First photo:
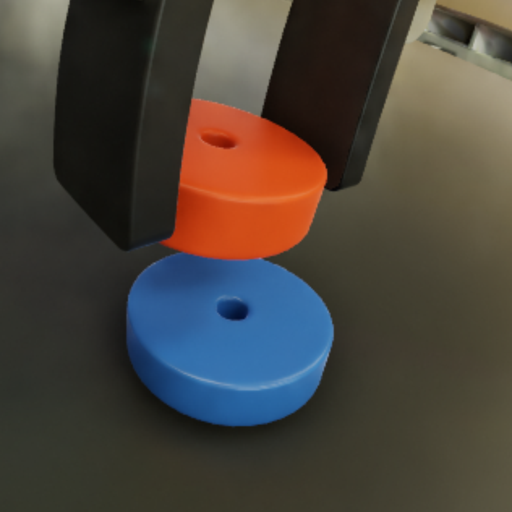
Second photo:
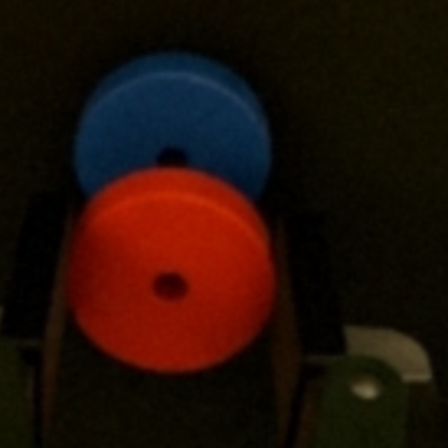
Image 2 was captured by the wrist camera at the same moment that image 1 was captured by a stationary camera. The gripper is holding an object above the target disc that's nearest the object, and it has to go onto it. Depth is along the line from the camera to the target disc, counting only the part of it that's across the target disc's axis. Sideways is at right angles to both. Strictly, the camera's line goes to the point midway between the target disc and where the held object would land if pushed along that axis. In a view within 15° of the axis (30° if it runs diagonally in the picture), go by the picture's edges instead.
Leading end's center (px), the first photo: (204, 196)
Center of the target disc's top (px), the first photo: (232, 306)
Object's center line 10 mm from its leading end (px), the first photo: (217, 138)
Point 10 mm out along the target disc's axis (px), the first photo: (241, 256)
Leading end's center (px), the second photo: (170, 256)
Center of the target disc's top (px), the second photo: (172, 162)
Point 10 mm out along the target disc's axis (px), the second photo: (172, 190)
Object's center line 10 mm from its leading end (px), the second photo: (170, 289)
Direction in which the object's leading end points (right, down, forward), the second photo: [0.03, -0.44, 0.90]
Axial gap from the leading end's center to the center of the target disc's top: 15.4 mm
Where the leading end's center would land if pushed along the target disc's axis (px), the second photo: (171, 209)
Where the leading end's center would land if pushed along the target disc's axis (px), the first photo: (192, 275)
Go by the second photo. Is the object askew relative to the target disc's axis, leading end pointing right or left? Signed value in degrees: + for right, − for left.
0
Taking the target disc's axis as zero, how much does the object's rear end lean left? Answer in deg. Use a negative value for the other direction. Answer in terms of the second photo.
0
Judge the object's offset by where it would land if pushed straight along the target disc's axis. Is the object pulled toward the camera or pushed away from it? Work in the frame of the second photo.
pushed
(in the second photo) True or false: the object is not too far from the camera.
False
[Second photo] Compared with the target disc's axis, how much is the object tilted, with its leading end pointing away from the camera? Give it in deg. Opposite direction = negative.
2
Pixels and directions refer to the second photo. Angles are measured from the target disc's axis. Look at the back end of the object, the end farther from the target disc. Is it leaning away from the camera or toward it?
Toward it
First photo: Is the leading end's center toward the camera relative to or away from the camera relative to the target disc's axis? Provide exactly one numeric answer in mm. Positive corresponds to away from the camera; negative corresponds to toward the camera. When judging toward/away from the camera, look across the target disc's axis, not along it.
6.3
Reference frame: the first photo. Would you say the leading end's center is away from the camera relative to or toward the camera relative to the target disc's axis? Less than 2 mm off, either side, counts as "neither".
Away
